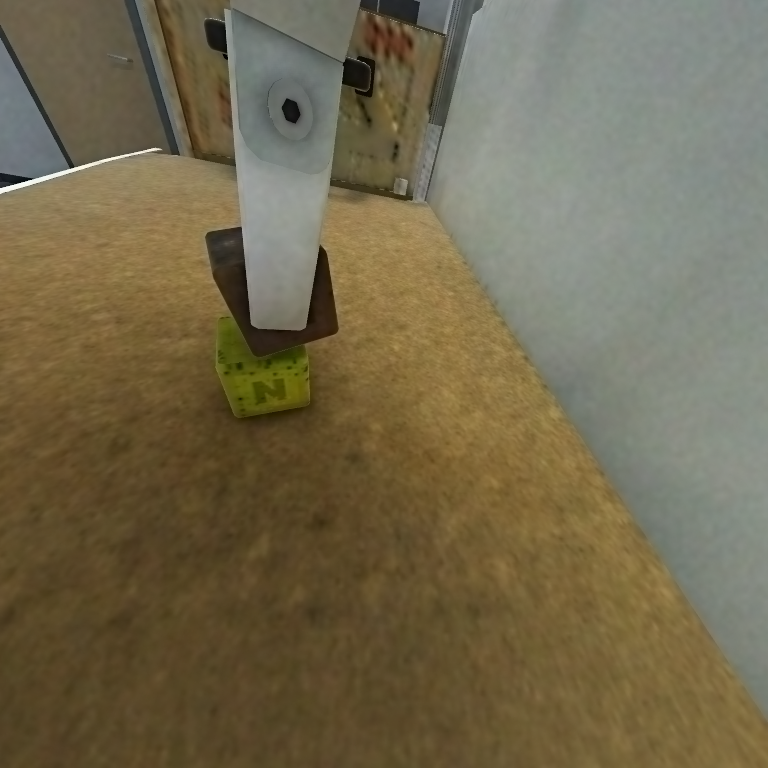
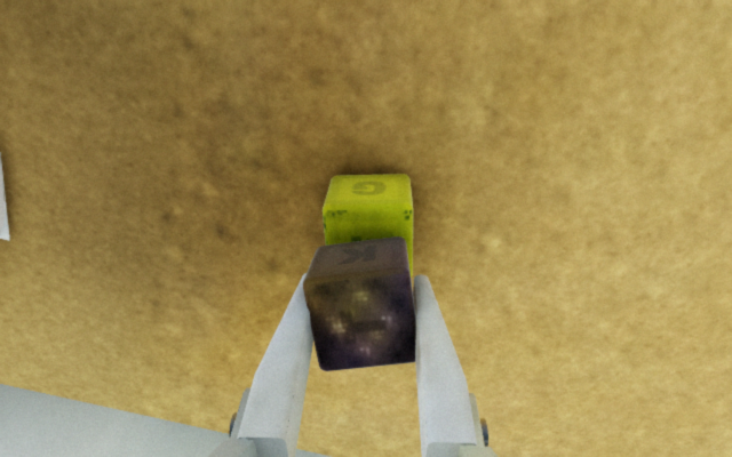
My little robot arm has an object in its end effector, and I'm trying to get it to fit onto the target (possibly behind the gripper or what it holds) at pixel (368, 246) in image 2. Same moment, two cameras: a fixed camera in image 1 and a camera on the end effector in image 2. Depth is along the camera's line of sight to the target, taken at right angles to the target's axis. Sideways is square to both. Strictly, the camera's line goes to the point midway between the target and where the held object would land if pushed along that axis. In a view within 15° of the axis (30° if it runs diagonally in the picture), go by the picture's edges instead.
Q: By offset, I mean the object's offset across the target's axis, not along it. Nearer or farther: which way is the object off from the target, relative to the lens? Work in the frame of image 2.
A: Farther

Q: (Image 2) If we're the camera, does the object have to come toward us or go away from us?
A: toward us

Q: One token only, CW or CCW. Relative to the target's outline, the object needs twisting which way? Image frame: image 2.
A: CW

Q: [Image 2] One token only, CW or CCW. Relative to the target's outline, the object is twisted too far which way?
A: CCW

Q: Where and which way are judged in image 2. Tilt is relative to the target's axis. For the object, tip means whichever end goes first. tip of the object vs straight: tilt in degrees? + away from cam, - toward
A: +10°

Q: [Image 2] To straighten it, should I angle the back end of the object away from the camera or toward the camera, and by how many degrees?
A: Away from the camera, 10 degrees

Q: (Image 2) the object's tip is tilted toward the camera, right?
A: no
